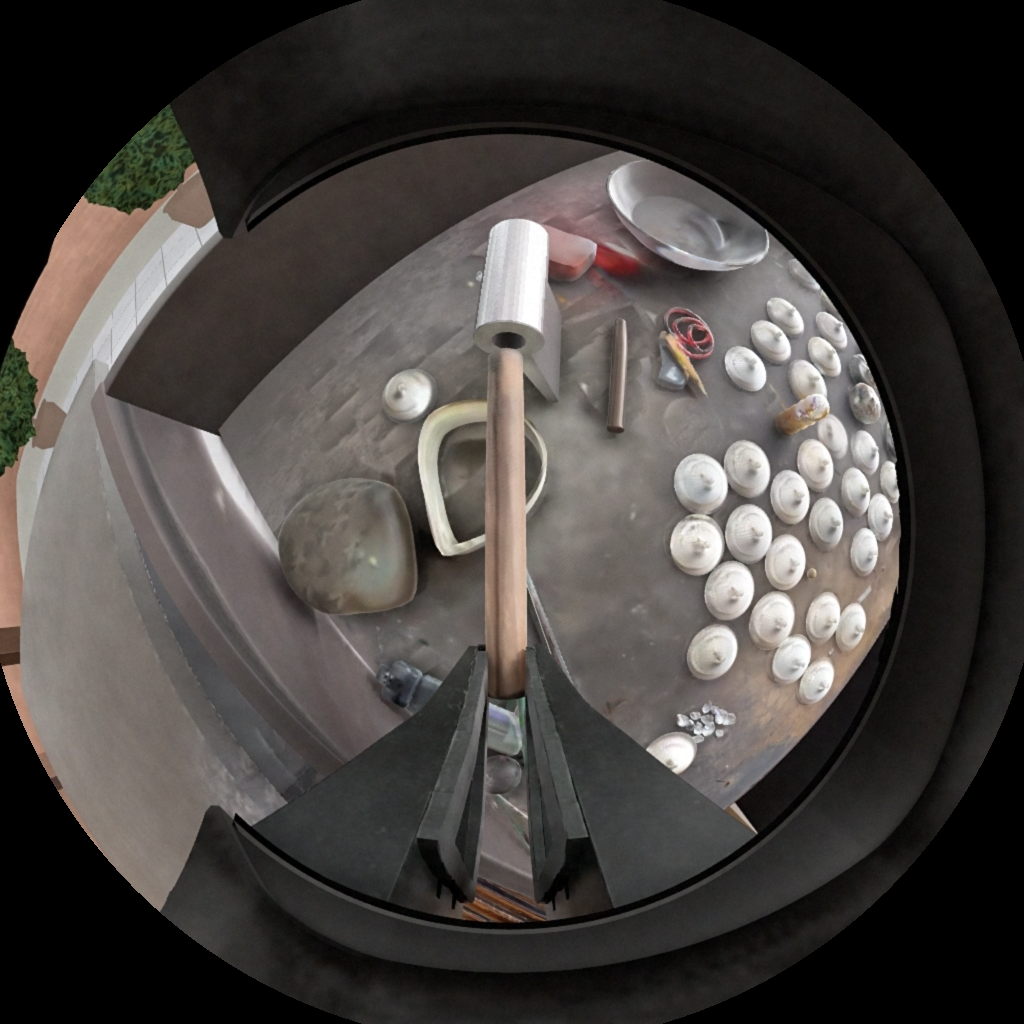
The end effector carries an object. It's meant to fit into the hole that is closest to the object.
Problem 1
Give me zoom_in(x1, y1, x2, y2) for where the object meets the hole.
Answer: zoom_in(420, 290, 620, 490)
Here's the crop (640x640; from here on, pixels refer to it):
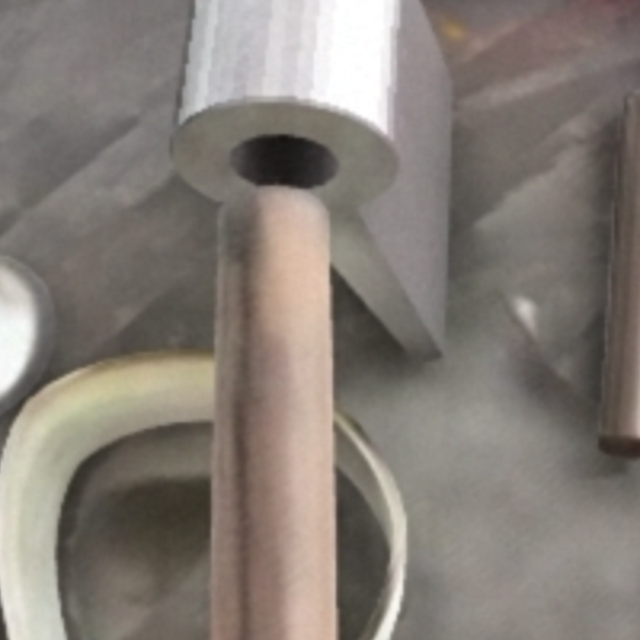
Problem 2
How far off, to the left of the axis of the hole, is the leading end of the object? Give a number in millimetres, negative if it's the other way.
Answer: 0.6
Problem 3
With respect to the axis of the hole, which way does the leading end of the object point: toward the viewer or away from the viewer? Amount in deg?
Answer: away, 8°
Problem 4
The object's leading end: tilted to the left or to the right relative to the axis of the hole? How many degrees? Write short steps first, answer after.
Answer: Leading end at (273,217)
30 mm back along its center line: (273,487)
If it were straight, that would be at (247,500)
The difference has a component of 23.8 px to the right
At about 10.87 px/mm, that's 23.8 / 10.87 = 2.2 mm
Its tail end leans asin(2.2 / 30) = 4° that way, so its leading end points to the left
Final answer: left, 4°
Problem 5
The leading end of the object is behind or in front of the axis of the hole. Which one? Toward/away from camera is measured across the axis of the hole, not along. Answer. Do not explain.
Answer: in front
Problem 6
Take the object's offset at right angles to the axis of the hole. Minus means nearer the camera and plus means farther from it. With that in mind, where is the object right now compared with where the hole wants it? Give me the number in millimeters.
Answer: -5.7 mm
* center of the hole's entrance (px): (283,163)
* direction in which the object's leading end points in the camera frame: [-0.01, -0.98, 0.21]
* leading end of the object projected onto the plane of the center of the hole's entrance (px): (280,135)
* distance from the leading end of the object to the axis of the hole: 5.7 mm
